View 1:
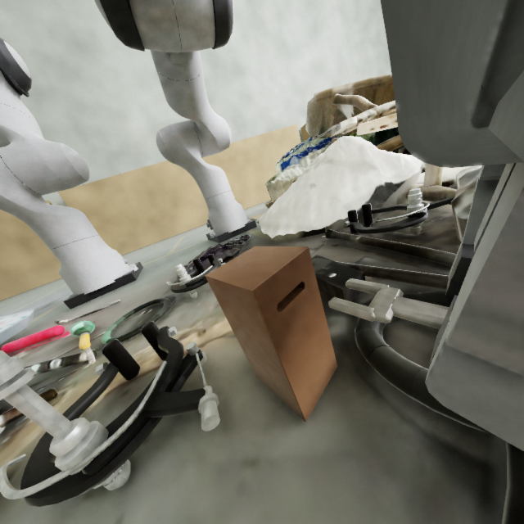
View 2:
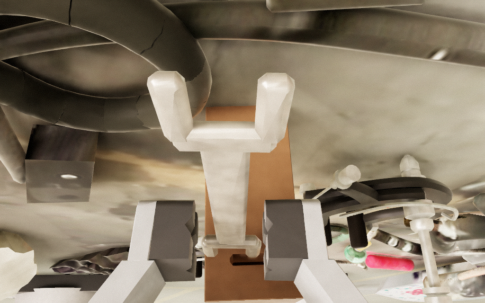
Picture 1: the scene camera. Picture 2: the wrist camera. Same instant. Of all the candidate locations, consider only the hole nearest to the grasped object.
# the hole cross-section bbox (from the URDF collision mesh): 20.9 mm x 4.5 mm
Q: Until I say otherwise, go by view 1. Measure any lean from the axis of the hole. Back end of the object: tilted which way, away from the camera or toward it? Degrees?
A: Away from the camera, 2°

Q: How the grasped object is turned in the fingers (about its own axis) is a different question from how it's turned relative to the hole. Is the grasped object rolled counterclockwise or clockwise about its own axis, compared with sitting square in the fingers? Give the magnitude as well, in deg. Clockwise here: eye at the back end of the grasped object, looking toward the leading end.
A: 1° clockwise

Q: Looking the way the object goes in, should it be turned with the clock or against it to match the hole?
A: Against it

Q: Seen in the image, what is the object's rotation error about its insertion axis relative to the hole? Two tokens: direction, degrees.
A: clockwise 3

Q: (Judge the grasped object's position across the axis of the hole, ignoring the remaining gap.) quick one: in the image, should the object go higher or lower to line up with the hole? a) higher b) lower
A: b

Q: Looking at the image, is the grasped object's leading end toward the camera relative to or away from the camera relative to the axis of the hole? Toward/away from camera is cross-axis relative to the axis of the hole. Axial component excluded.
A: Away
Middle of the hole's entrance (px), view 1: (291, 295)
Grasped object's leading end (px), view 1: (338, 291)
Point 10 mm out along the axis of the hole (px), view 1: (310, 301)
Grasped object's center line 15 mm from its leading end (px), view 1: (381, 302)
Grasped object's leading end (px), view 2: (231, 252)
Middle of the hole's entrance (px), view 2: (255, 259)
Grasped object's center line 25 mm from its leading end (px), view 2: (230, 234)
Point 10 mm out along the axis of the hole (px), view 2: (256, 254)
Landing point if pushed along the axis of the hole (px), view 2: (232, 260)
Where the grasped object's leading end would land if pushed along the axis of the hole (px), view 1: (302, 284)

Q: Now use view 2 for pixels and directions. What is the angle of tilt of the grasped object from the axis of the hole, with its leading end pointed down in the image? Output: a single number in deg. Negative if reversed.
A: 3

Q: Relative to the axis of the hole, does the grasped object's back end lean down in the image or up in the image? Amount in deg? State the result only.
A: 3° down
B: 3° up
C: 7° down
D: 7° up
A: B
